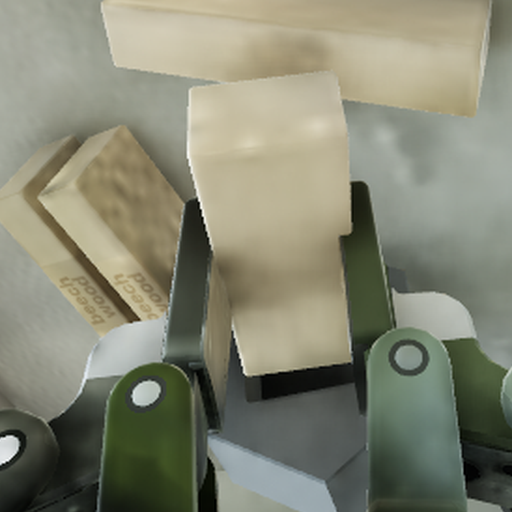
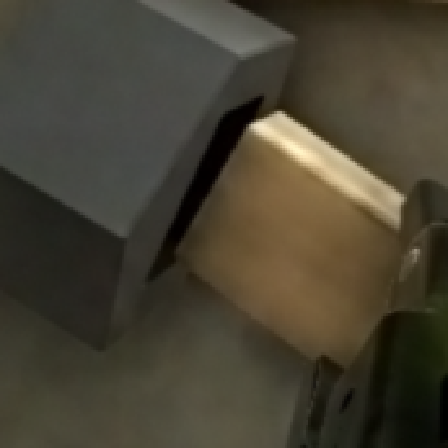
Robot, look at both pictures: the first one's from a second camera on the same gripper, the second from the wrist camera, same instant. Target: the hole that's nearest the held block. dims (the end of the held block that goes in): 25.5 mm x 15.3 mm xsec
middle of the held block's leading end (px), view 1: (298, 337)
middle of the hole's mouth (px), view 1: (309, 345)
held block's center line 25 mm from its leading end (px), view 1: (286, 279)
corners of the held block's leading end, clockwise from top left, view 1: (242, 314), (348, 299), (357, 362), (243, 378)
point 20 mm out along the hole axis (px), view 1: (294, 300)
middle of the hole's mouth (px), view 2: (206, 187)
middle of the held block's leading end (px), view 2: (226, 181)
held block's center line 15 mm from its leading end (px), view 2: (304, 234)
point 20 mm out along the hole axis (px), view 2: (316, 250)
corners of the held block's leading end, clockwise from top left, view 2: (248, 121), (279, 108), (206, 233), (169, 257)
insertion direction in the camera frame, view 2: [-0.87, -0.46, 0.18]
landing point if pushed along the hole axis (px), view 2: (214, 174)
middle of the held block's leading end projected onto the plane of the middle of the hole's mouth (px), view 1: (299, 342)
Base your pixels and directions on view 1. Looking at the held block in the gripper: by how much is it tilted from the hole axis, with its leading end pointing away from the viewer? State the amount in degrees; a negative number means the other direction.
2
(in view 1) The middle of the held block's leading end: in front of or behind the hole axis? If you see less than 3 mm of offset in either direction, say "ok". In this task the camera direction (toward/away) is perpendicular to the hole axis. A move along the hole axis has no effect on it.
ok
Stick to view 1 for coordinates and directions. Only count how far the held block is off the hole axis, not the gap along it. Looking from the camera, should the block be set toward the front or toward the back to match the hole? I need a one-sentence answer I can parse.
It should be set toward the front.
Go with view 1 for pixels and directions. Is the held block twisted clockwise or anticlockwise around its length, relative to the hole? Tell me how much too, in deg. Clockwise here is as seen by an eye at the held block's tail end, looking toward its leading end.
1 degree clockwise
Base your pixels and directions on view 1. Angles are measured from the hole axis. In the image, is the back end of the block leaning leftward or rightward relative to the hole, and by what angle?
Rightward, 4°
